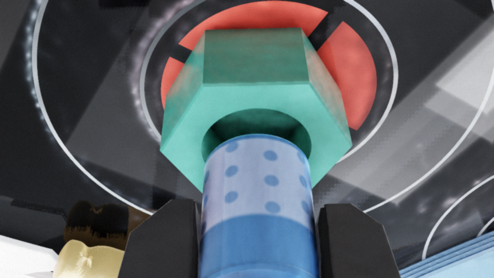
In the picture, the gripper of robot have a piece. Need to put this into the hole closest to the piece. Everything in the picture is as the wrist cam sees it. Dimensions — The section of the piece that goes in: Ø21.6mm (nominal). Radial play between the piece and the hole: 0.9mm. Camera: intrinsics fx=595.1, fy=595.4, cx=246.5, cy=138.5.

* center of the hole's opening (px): (256, 149)
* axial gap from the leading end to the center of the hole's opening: 5.0 mm
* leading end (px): (256, 167)
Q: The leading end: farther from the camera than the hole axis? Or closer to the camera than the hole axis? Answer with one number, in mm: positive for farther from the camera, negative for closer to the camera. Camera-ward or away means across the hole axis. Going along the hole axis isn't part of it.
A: 0.1
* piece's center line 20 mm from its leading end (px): (258, 250)
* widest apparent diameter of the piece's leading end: 104 px
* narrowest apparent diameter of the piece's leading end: 68 px
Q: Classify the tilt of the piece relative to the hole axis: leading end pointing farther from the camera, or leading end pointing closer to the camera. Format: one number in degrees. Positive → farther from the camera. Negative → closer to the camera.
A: -3
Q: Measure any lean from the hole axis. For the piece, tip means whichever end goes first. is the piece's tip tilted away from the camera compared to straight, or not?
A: no
